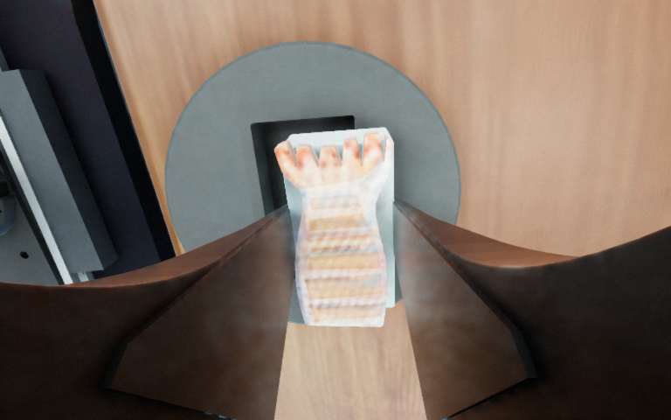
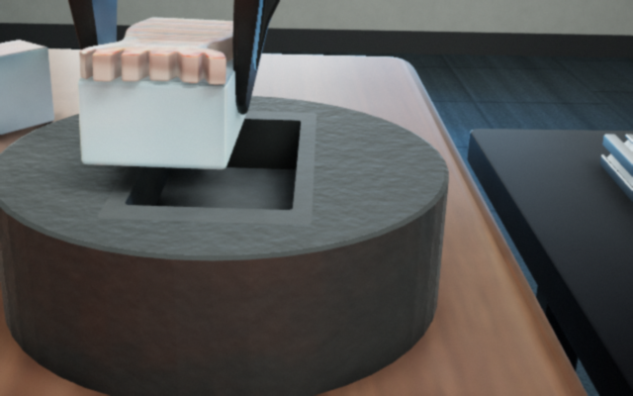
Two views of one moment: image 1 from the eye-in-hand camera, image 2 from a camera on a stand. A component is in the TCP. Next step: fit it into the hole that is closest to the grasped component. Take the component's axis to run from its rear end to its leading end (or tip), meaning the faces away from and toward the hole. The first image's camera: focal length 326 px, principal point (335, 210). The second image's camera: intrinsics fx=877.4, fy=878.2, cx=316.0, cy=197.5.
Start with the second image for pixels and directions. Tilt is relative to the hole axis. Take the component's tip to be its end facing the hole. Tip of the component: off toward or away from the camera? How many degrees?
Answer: Toward, 4°
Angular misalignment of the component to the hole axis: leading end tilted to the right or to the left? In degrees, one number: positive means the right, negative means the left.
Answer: -1
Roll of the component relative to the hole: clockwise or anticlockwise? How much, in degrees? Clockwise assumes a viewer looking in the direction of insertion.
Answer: 0 degrees
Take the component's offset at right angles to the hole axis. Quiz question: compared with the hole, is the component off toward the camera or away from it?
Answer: Away from it
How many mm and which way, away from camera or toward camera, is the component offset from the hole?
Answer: 3.5 mm away from the camera.
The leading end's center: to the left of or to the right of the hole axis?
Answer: left
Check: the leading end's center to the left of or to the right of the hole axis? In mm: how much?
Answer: left, 13.9 mm
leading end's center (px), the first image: (344, 211)
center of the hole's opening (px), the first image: (311, 205)
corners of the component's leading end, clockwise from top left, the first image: (289, 133), (386, 126), (389, 275), (309, 279)
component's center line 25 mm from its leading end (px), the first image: (343, 241)
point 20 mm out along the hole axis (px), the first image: (305, 223)
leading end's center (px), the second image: (174, 135)
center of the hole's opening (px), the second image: (224, 157)
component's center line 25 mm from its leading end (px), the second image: (173, 47)
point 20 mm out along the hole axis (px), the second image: (223, 89)
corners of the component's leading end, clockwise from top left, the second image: (135, 107), (248, 111), (226, 171), (80, 165)
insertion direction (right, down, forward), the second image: [-0.03, 0.92, 0.39]
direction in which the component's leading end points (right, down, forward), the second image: [-0.04, 0.95, 0.31]
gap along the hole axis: 5.6 mm
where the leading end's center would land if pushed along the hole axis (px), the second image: (175, 153)
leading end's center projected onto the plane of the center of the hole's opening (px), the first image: (344, 206)
